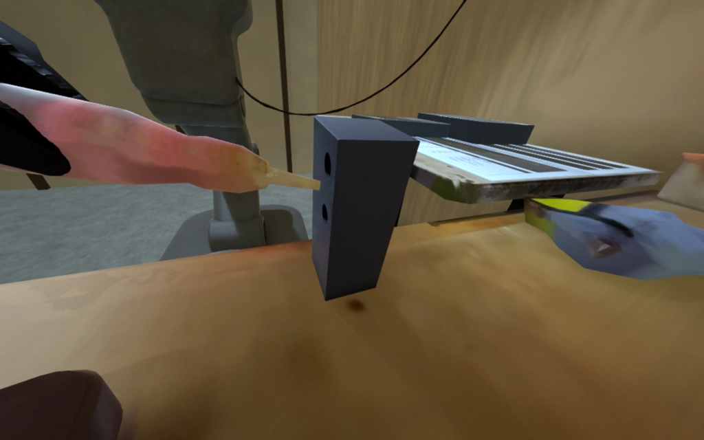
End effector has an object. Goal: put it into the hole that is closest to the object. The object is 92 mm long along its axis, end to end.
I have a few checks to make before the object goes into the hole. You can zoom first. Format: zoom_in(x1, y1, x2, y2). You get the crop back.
zoom_in(250, 110, 360, 220)
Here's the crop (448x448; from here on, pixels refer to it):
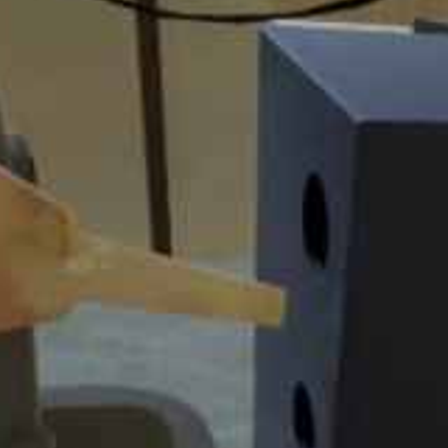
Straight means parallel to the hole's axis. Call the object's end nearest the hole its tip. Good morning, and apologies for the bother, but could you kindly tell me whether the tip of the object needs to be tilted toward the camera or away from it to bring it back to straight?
Away
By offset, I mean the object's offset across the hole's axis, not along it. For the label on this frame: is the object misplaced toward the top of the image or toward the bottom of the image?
Bottom
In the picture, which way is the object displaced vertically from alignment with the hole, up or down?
Down
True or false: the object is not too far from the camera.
False
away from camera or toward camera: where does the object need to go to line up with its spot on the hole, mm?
toward camera, 1.8 mm
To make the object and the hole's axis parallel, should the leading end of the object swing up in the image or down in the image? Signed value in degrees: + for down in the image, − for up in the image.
-12
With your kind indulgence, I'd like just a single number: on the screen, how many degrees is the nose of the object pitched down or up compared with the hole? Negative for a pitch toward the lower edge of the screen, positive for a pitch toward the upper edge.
-12°
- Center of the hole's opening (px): (314, 226)
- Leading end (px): (283, 307)
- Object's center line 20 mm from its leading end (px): (57, 270)
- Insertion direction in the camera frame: [0.92, -0.12, 0.36]
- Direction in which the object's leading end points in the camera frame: [0.96, 0.12, 0.25]
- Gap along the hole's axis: 3.0 mm
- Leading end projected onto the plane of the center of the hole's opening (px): (315, 305)
